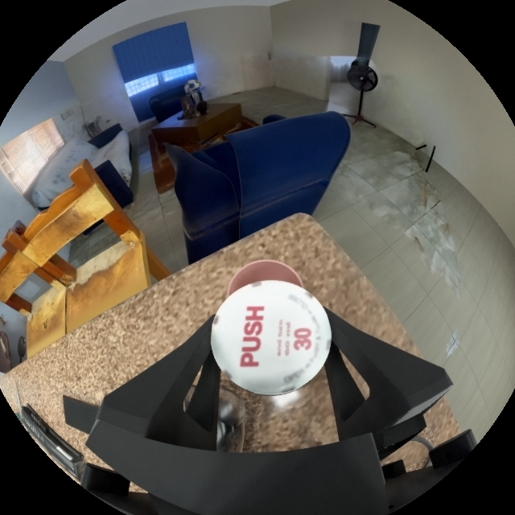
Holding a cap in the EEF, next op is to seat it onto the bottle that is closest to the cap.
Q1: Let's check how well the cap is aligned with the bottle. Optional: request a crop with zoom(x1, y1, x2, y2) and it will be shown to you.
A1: zoom(140, 205, 450, 515)
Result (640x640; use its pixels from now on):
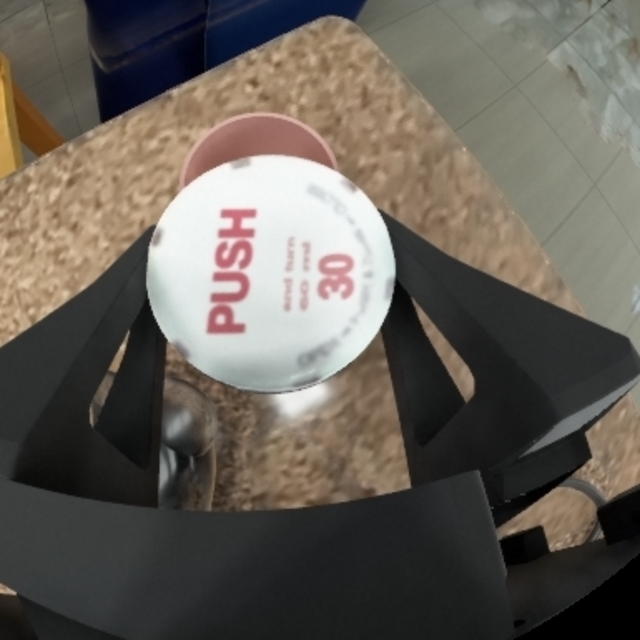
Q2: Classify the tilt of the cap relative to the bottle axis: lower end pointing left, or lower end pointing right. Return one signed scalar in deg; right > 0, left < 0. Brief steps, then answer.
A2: Lower end at (270, 277)
10 mm back along its center line: (270, 267)
If it were straight, that would be at (270, 272)
The difference has a component of 0.4 px right
At about 4.4 px/mm, that's 0.4 / 4.4 = 0.1 mm
Its top leans asin(0.1 / 10) = 1° that way, so its lower end points left
=> -1
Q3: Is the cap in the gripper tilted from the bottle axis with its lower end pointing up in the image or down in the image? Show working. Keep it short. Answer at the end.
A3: Lower end at (270, 277)
10 mm back along its center line: (270, 267)
If it were straight, that would be at (270, 272)
The difference has a component of 4.2 px up in the image
At about 4.24 px/mm, that's 4.2 / 4.24 = 1.0 mm
Its top leans asin(1.0 / 10) = 6° that way, so its lower end points down in the image
=> down
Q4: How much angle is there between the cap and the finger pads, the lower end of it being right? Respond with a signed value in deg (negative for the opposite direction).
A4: 1
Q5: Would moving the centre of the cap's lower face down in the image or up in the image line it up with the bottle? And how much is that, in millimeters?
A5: up, 30.7 mm
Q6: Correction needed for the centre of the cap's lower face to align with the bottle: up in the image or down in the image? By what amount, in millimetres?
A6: up, 30.7 mm
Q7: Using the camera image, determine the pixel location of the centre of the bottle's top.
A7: (259, 182)
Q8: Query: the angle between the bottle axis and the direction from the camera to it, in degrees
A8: 21°
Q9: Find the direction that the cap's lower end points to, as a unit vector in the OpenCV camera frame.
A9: [0.07, 0.60, 0.80]
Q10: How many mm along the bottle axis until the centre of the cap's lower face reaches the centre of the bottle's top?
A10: 12.2 mm
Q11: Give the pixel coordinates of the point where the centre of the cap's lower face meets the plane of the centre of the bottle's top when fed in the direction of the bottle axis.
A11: (271, 283)
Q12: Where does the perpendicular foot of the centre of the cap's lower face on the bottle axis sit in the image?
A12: (257, 167)
